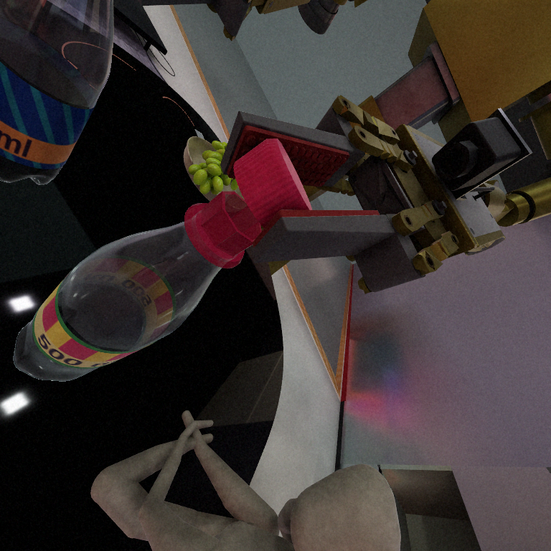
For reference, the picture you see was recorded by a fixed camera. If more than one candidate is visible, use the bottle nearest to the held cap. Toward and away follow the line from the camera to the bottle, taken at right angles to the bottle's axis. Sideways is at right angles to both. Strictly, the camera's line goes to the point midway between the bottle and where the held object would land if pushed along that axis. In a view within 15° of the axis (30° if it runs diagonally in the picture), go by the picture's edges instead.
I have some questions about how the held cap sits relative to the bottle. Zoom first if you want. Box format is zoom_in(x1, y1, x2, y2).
zoom_in(200, 150, 330, 280)
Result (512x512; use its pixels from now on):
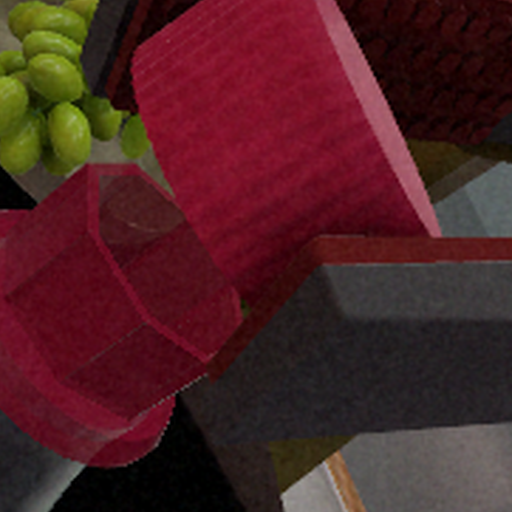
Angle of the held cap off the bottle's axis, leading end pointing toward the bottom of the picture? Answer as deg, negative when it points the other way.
-4
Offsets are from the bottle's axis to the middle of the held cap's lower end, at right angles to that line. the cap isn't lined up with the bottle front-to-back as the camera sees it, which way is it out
forward, toward the camera
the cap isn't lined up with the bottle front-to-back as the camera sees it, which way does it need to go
back, away from the camera
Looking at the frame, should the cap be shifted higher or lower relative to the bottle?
Lower
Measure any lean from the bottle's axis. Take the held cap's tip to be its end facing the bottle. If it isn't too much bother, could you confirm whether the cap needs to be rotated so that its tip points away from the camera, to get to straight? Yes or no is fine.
Yes
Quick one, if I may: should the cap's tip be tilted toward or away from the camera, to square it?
Away
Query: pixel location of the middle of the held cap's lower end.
[232, 199]
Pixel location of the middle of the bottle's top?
[172, 262]
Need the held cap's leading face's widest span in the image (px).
336 px
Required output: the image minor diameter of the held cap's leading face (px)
85 px
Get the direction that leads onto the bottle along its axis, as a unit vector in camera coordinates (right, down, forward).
[-0.80, 0.40, 0.45]
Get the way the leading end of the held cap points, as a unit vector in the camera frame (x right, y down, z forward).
[-0.86, 0.38, 0.35]
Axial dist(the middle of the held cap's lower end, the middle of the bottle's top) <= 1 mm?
No
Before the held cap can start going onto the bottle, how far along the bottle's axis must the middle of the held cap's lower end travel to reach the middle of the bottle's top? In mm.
10.2 mm
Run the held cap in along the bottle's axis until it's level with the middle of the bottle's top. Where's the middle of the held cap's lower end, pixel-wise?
[157, 255]
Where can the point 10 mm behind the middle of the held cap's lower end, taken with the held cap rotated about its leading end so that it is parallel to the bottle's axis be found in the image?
[315, 138]
